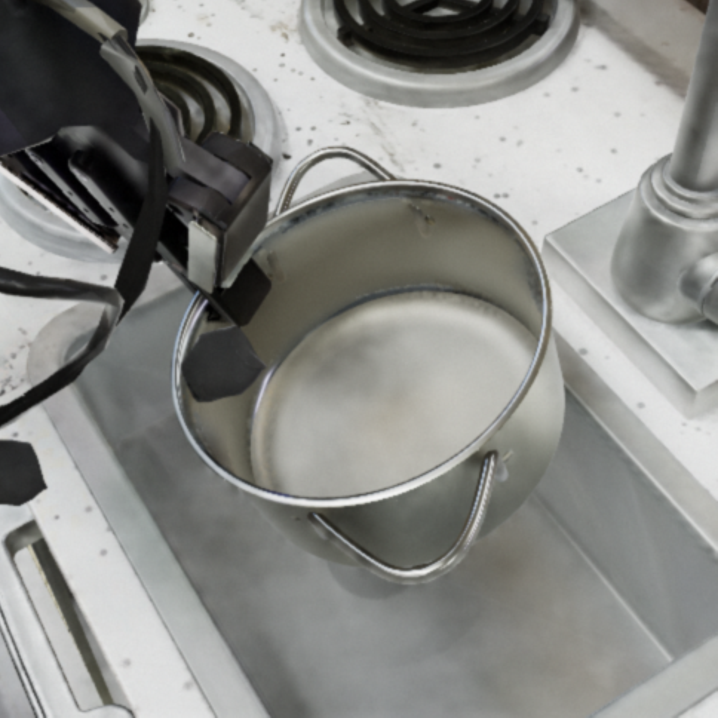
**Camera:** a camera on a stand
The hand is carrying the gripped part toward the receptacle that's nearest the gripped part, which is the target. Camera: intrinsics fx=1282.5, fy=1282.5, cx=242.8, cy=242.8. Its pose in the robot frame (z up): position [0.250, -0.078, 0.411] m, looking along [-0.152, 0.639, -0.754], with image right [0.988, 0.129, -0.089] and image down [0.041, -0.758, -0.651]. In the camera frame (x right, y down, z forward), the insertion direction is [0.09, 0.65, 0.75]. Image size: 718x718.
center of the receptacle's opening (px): (372, 463)
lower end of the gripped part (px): (402, 426)
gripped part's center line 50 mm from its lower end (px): (360, 347)
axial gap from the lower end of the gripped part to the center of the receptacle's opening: 14 mm
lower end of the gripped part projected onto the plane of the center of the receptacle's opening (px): (402, 447)
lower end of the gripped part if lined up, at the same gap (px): (371, 443)
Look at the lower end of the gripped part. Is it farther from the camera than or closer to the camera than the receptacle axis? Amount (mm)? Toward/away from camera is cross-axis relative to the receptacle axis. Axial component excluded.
farther, 7 mm
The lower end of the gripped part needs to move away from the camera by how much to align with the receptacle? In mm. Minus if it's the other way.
-7
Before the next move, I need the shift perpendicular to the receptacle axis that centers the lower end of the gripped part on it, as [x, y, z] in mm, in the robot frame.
[-10.5, -7.8, 0.0]
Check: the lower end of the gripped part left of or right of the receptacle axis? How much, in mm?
right, 11 mm
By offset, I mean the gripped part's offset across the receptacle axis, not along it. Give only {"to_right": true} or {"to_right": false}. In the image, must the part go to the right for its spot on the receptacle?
{"to_right": false}
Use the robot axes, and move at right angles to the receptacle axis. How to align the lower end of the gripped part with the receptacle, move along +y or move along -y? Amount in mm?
-y, 8 mm
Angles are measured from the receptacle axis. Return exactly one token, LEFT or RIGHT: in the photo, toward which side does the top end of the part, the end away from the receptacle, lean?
LEFT
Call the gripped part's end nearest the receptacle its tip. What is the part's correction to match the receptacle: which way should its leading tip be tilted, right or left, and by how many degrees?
Left, 16 degrees
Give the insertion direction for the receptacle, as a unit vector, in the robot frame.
[0.00, 0.00, -1.00]
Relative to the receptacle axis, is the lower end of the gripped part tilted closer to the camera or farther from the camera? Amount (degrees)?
0°
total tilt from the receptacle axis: 16°
